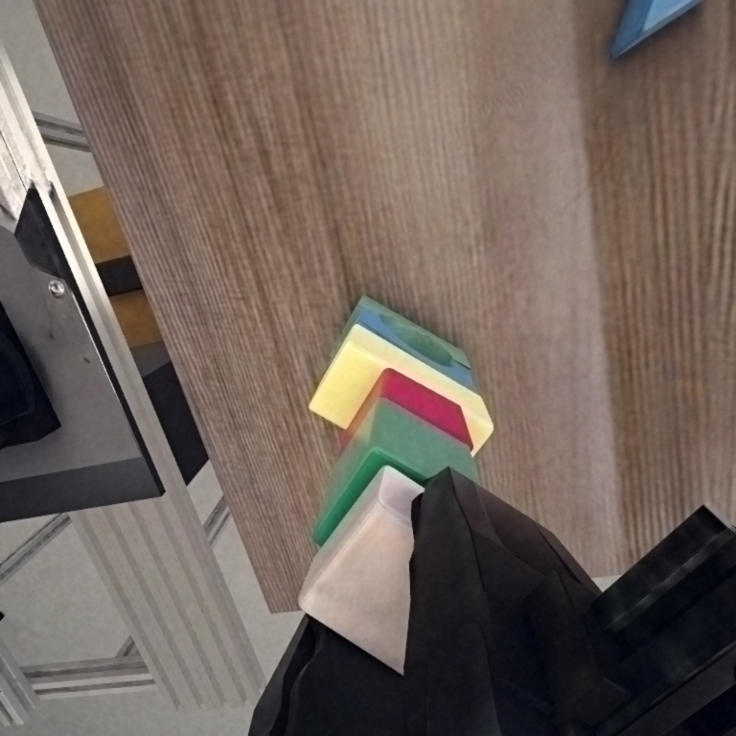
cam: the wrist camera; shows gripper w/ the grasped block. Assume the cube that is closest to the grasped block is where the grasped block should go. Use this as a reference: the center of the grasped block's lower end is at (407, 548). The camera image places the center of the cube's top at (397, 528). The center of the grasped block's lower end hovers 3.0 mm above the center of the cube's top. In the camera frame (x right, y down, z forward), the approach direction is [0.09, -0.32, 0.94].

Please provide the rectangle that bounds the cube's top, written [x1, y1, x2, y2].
[306, 445, 493, 602]

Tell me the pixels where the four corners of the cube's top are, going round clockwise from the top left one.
(372, 445), (493, 513), (418, 602), (306, 542)

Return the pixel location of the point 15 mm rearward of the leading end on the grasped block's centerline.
(402, 602)

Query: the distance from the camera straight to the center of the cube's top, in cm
10.3 cm

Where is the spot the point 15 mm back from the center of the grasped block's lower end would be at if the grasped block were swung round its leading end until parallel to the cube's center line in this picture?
(407, 606)

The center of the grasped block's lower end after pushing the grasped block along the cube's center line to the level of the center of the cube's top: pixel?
(407, 539)

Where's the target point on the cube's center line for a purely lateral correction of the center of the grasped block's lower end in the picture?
(396, 537)

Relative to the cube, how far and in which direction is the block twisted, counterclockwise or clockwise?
It's twisted 2° clockwise.

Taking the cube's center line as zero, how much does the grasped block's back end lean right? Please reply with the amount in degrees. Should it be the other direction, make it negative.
-4

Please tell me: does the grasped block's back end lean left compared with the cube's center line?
yes

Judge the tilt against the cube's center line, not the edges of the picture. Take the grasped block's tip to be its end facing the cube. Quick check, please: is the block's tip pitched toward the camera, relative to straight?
No

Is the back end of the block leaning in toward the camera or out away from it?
toward

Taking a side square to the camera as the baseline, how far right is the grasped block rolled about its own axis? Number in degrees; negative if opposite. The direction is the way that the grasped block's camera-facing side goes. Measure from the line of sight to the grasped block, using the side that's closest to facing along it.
+29

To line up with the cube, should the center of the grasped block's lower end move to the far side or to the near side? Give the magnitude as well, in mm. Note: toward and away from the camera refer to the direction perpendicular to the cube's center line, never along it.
near side, 3 mm

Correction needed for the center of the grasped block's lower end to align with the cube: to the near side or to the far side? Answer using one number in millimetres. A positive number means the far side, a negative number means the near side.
-3

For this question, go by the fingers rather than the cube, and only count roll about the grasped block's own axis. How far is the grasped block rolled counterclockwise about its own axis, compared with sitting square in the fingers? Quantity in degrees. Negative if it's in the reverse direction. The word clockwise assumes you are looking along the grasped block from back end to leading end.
+1
